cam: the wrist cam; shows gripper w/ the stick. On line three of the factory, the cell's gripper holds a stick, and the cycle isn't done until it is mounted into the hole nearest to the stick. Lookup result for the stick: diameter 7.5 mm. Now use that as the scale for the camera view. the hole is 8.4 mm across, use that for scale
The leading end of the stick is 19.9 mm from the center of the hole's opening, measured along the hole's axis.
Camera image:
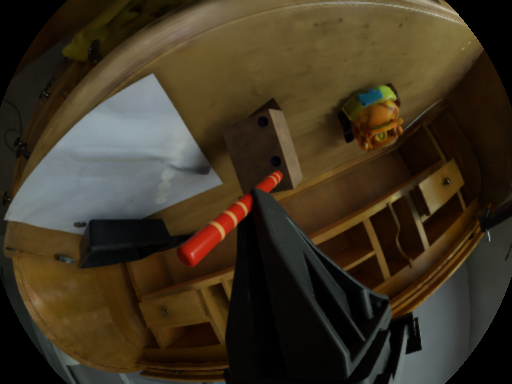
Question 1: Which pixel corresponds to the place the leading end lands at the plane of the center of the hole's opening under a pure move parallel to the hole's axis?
[286, 168]

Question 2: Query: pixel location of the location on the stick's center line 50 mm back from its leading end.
[240, 208]

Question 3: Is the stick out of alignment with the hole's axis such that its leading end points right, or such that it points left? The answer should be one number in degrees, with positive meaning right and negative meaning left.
-1

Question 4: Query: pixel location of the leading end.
[277, 175]

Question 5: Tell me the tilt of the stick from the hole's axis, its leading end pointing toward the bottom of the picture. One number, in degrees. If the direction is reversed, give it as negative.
0

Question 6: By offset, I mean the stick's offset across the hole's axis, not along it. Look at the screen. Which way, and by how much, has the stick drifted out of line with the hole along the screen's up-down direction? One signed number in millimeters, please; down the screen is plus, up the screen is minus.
+4.2 mm

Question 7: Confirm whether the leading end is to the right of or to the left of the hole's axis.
Right

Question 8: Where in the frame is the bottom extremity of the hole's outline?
[275, 166]

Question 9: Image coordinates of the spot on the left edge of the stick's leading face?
[272, 174]

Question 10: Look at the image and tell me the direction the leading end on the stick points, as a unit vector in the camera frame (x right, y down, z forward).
[0.41, -0.35, 0.84]

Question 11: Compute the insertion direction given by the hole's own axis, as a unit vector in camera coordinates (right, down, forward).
[0.43, -0.35, 0.84]
